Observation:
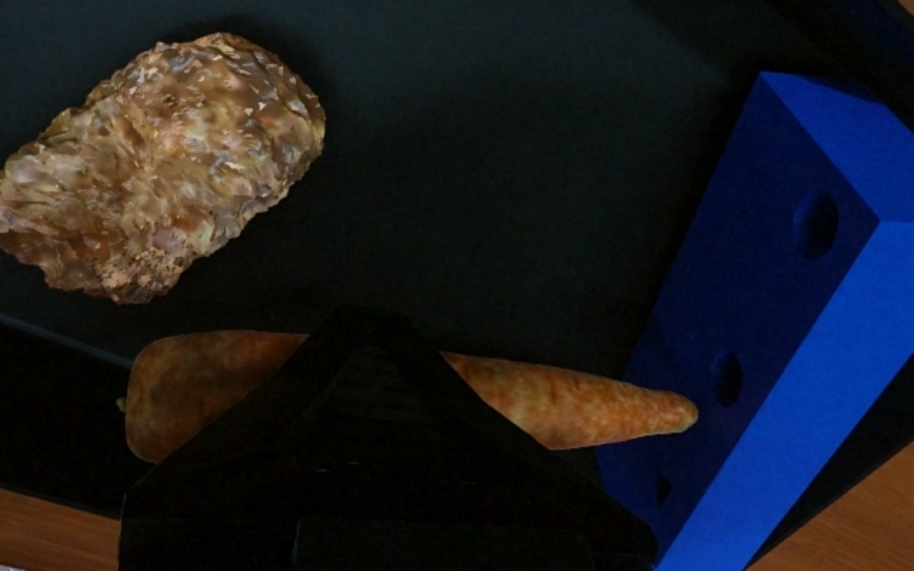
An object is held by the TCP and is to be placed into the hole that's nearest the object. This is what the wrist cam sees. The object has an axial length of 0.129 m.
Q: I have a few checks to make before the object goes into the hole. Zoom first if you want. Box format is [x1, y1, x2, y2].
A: [540, 290, 780, 530]
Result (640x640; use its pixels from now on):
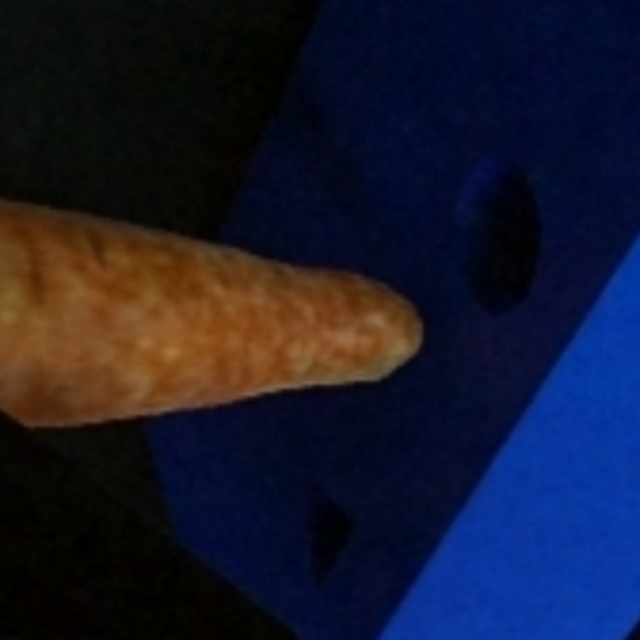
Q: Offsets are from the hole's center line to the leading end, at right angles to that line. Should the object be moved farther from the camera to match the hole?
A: No
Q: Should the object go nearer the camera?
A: Yes
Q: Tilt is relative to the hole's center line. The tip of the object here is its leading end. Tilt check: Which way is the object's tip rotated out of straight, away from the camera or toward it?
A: The tip is rotated 6° away from the camera.
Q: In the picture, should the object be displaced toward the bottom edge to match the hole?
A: No
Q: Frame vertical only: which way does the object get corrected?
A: Toward the top
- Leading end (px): (418, 329)
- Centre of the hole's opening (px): (496, 233)
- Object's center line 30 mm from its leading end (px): (114, 322)
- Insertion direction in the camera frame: [0.98, 0.05, 0.19]
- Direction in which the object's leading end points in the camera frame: [0.95, 0.07, 0.29]
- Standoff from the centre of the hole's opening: 1.4 mm
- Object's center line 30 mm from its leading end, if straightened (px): (100, 324)
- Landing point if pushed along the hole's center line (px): (433, 329)
